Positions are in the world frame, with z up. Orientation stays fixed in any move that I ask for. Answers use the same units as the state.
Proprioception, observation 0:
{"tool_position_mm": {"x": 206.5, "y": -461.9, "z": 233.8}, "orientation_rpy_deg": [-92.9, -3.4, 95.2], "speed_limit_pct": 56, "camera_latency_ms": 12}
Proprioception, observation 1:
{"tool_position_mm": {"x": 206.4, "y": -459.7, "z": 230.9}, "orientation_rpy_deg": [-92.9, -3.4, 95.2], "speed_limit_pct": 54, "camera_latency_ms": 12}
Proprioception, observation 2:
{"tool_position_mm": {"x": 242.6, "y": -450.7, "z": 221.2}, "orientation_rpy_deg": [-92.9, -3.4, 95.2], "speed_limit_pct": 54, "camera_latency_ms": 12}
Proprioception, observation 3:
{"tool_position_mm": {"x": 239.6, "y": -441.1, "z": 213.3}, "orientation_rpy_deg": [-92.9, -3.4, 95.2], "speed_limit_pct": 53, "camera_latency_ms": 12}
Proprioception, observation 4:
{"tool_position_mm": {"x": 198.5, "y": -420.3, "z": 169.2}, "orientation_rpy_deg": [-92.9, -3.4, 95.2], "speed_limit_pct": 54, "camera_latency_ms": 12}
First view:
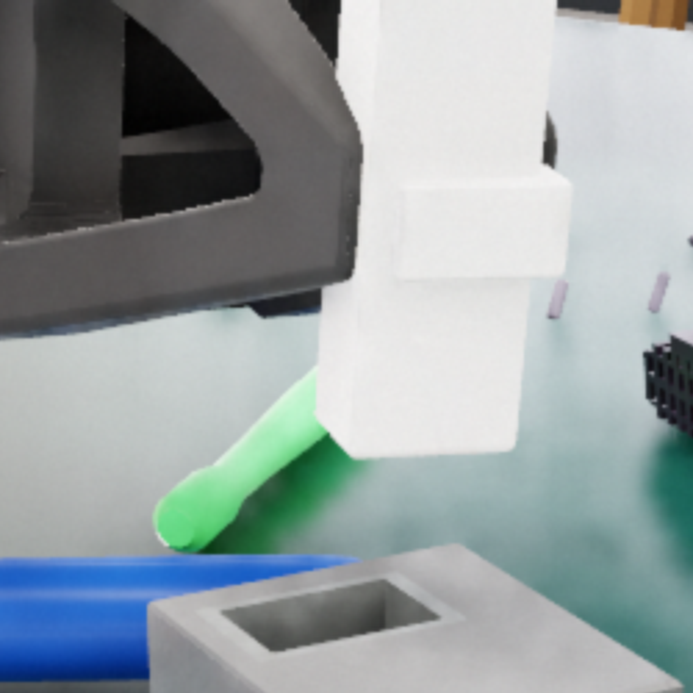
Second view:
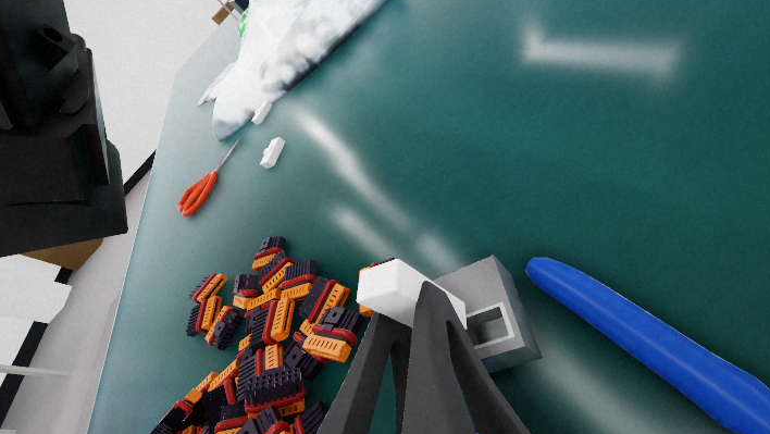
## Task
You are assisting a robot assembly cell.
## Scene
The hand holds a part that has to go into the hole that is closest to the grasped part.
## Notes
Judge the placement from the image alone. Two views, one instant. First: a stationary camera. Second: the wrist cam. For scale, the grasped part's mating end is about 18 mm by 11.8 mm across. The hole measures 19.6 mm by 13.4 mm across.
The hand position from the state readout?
{"x": 198.5, "y": -420.3, "z": 169.2}
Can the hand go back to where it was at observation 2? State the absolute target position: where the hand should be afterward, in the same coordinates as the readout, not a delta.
{"x": 242.6, "y": -450.7, "z": 221.2}
